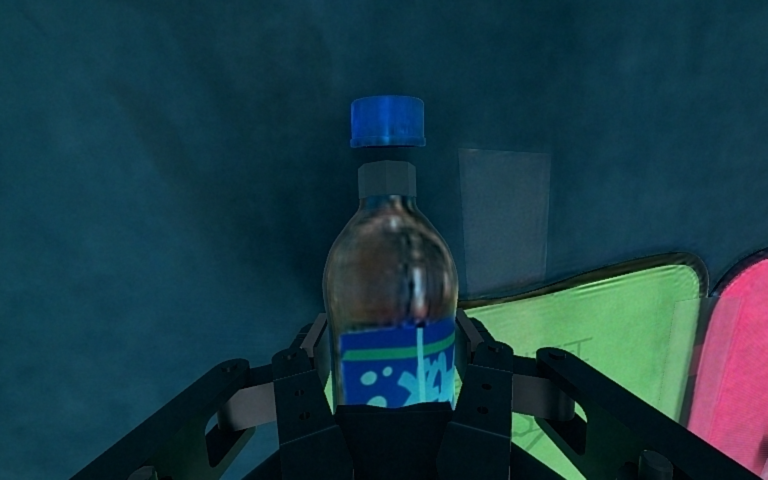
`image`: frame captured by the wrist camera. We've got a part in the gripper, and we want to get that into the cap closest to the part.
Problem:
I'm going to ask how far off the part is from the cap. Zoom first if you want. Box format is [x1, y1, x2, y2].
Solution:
[280, 100, 550, 370]
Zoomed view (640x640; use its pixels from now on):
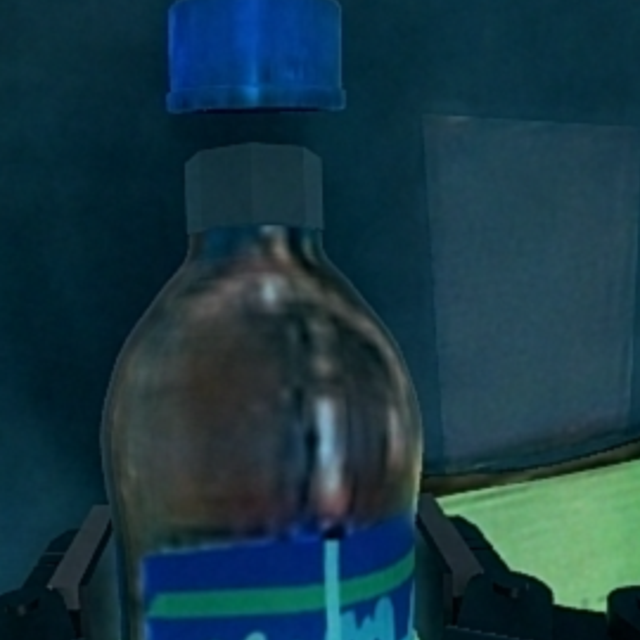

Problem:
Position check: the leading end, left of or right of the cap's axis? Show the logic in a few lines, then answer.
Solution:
Leading end at (252, 161), cap at (255, 110)
Gap along the axis ≈ 8.9 mm
Pushed straight in, it lands at (251, 111)
Its miss has a component of 4.1 px left
Scale that way ≈ 5.48 px/mm
Offset = 4.1 / 5.48 = 0.7 mm
=> left

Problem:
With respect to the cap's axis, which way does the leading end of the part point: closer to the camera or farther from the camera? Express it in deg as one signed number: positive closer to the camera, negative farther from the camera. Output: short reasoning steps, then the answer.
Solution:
If it were straight, the part would be seen about 92° from end-on
It's seen about 76° from end-on
Its back end leans 92 - 76 = 16° closer to the camera, so its leading end points farther from the camera
=> -16

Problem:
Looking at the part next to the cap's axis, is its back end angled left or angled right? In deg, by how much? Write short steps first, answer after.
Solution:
Leading end at (252, 161)
50 mm back along its center line: (261, 423)
If it were straight, that would be at (256, 406)
The difference has a component of 4.1 px right
At about 5.01 px/mm, that's 4.1 / 5.01 = 0.8 mm
Its back end leans asin(0.8 / 50) = 1° that way, so its leading end points left
=> 1° right
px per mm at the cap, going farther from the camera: 0.2
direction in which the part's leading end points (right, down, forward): [-0.03, -1.00, 0.00]
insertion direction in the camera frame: [-0.02, -0.96, -0.26]
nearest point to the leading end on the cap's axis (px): (256, 162)
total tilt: 15°
